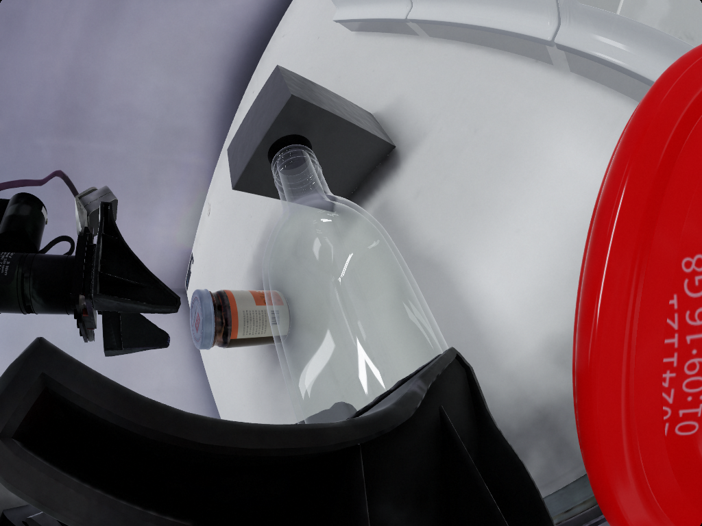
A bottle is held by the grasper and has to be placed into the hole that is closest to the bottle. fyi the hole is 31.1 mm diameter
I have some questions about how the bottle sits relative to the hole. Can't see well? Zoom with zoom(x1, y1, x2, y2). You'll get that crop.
zoom(180, 90, 420, 330)
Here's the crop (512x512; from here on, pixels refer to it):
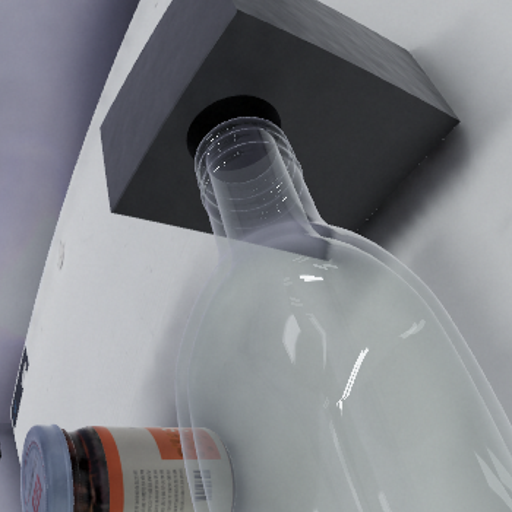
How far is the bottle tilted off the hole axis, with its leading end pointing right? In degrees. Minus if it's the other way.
0
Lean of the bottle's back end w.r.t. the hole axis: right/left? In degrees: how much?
0°
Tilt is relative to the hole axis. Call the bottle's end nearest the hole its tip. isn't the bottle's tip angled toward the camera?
no
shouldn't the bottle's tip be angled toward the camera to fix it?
yes
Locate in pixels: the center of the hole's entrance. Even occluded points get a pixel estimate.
(234, 134)
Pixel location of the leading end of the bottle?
(241, 154)
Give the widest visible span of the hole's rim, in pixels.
97
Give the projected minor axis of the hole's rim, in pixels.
72
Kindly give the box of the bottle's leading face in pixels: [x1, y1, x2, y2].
[194, 114, 286, 190]
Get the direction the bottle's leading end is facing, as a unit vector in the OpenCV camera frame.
[-0.33, -0.80, 0.51]
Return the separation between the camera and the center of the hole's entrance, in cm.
21.0 cm
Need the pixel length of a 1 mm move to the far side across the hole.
2.3
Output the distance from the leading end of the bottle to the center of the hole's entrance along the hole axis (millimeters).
10.3
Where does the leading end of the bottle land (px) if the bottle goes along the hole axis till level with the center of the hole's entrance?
(233, 134)
